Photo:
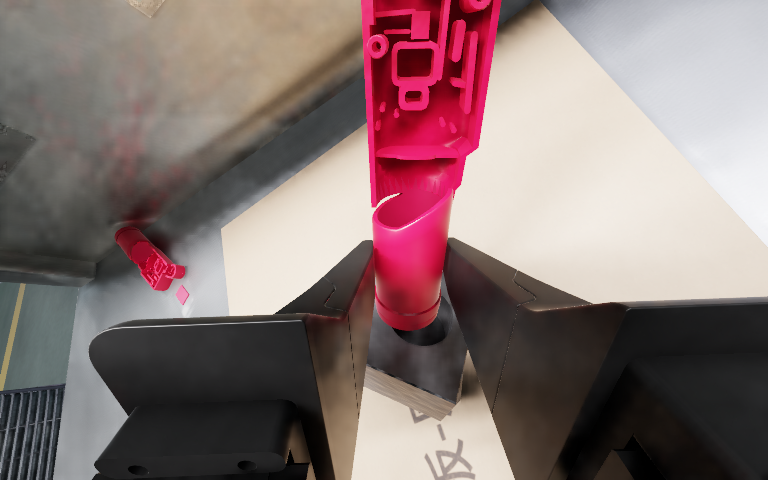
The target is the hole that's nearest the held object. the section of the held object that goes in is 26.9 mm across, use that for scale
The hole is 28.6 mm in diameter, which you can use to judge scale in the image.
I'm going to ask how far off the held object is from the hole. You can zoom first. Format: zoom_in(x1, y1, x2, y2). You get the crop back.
zoom_in(170, 40, 540, 410)
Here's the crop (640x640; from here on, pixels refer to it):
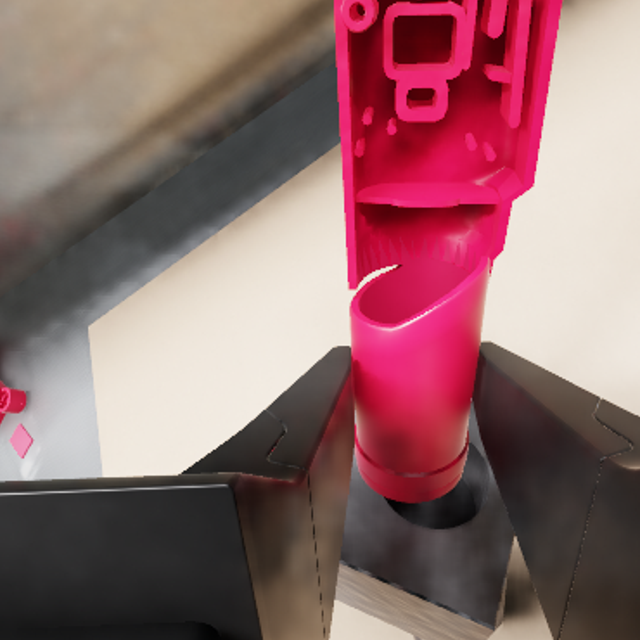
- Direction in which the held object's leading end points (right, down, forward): [0.02, 0.81, 0.59]
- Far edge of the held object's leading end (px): x=420, y=423
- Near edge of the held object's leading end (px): x=397, y=502
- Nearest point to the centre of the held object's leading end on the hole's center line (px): x=436, y=461
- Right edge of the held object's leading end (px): x=463, y=470
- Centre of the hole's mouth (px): x=433, y=473
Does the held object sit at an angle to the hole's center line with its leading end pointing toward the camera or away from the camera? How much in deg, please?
Toward, 11°
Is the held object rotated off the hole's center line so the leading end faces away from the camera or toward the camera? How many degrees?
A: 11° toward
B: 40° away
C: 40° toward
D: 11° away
A
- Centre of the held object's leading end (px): x=410, y=460
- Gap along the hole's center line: 6 mm
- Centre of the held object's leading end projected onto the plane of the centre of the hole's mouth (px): x=407, y=471
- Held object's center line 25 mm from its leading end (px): x=413, y=381
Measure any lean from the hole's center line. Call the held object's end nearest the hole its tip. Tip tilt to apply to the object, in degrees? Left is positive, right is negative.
+6°
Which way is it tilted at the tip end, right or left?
right
